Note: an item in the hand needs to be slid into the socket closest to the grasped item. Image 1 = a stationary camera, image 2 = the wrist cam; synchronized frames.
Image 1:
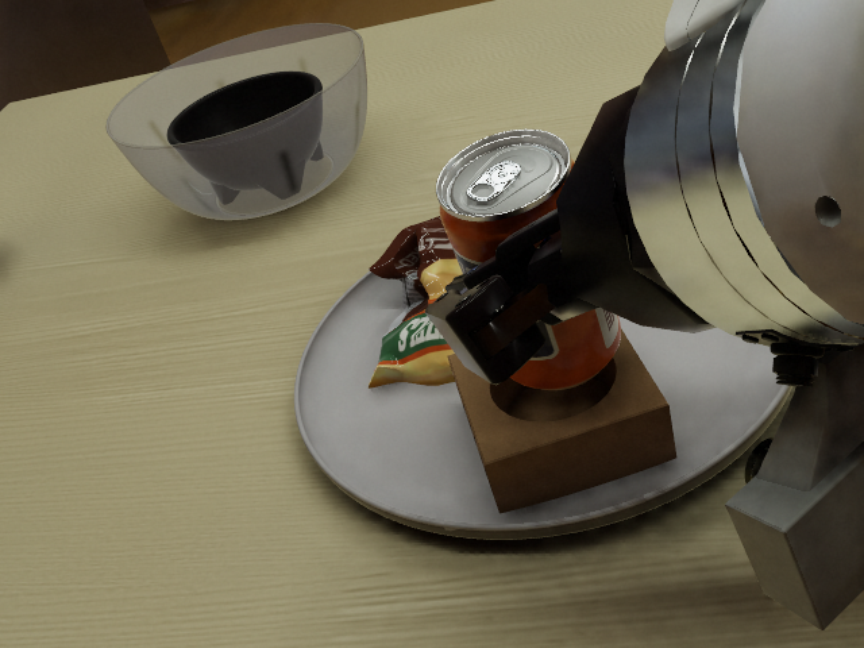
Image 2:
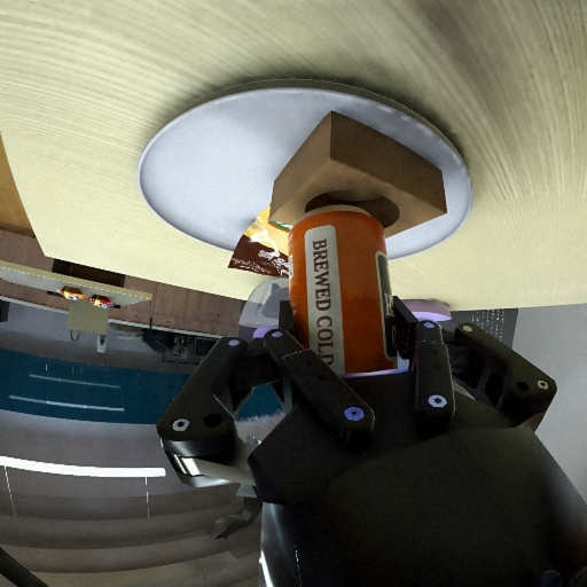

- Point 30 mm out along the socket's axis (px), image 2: x=350, y=260
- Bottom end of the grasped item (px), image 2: x=334, y=223
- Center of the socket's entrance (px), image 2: x=352, y=214
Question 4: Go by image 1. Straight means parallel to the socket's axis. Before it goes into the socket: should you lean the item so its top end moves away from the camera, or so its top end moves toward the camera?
away
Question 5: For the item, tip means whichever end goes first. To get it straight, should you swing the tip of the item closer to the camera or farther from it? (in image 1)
closer
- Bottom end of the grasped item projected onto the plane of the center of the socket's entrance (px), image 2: x=335, y=214
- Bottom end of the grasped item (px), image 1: x=562, y=352
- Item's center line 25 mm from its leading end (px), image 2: x=338, y=261
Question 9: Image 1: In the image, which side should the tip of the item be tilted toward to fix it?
Left
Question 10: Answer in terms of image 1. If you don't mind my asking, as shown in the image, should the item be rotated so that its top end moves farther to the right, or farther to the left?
Its top end should move 4.0° farther to the right.
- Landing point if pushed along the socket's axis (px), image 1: x=564, y=362
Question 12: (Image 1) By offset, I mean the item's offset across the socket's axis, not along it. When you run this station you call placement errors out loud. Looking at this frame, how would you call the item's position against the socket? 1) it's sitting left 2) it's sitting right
2
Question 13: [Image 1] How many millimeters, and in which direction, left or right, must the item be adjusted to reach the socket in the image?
7 mm, left
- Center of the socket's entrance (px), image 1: x=552, y=377
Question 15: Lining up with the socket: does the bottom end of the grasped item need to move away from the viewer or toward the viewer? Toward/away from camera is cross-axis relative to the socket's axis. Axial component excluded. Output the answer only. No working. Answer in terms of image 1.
Toward
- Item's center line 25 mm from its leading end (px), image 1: x=549, y=314
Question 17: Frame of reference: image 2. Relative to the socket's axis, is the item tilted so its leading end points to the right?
No
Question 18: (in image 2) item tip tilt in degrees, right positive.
-7.6
